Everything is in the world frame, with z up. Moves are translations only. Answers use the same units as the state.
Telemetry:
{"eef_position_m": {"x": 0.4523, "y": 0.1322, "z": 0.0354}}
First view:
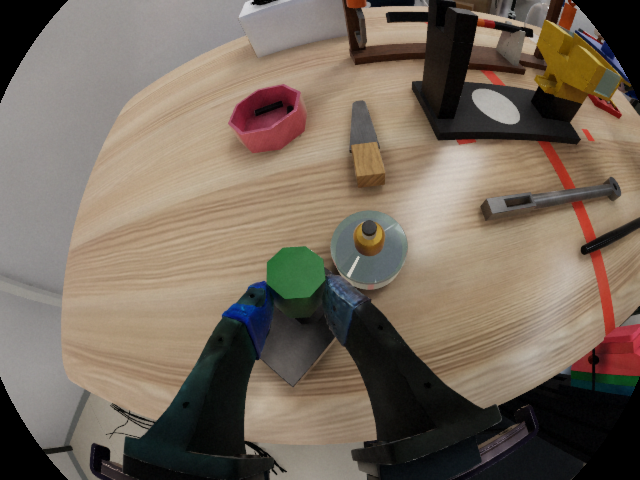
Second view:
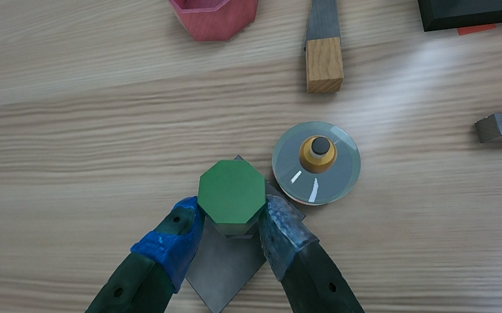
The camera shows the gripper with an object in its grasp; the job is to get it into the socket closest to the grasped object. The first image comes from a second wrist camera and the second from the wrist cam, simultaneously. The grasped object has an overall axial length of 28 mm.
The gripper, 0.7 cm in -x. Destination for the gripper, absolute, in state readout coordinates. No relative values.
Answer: {"x": 0.4453, "y": 0.1322, "z": 0.0354}
